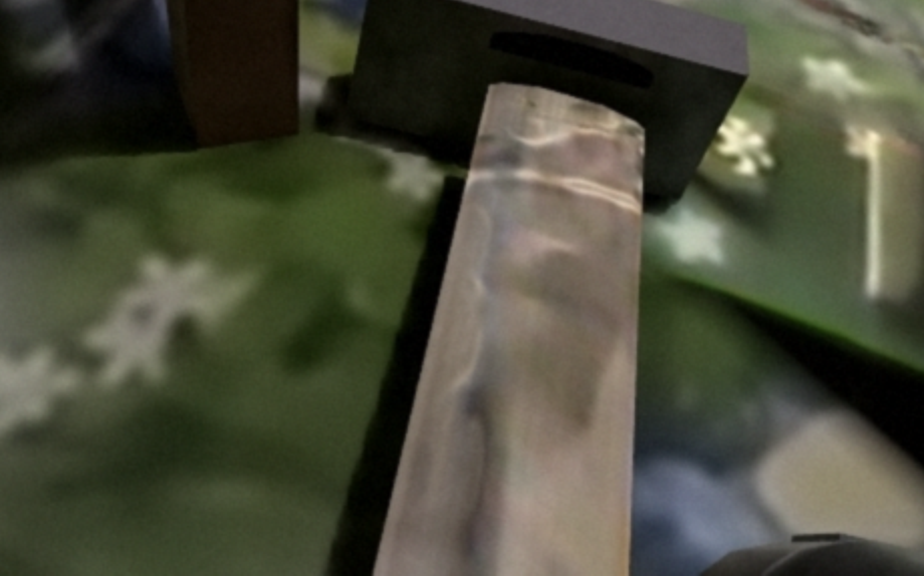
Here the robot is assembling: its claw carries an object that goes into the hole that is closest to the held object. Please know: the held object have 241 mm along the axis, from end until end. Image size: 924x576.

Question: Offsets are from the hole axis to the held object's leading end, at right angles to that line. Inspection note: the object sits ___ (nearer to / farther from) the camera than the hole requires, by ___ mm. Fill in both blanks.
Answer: Farther from, 12.9 mm
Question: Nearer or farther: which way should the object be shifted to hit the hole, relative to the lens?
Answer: Nearer
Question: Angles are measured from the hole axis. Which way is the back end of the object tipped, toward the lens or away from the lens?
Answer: Toward the lens
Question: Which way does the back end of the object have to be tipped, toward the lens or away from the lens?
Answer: Away from the lens
